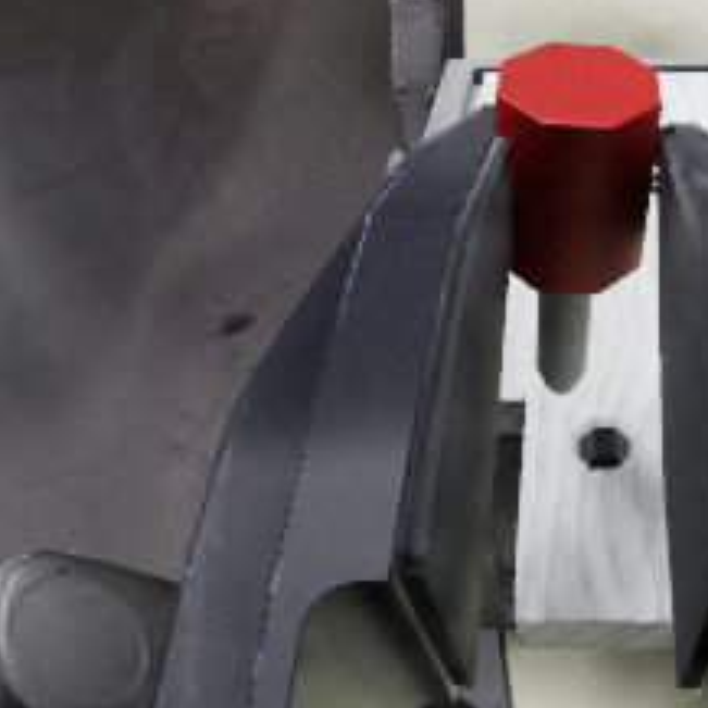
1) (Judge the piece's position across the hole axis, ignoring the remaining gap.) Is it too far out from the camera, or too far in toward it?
Too far in toward the camera, 1.9 mm.
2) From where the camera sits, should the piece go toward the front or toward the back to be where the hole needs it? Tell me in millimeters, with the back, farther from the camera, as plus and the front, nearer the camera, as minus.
+1.9 mm
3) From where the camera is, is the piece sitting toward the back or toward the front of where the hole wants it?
front
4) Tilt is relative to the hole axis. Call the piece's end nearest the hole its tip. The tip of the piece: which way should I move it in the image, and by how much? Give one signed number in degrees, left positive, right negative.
-5°
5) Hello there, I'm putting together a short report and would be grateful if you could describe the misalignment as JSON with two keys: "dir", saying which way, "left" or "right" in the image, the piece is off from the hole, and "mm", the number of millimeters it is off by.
{"dir": "left", "mm": 5.2}
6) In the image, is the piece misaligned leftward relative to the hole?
Yes
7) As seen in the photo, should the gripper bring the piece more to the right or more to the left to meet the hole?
It should bring it more to the right.
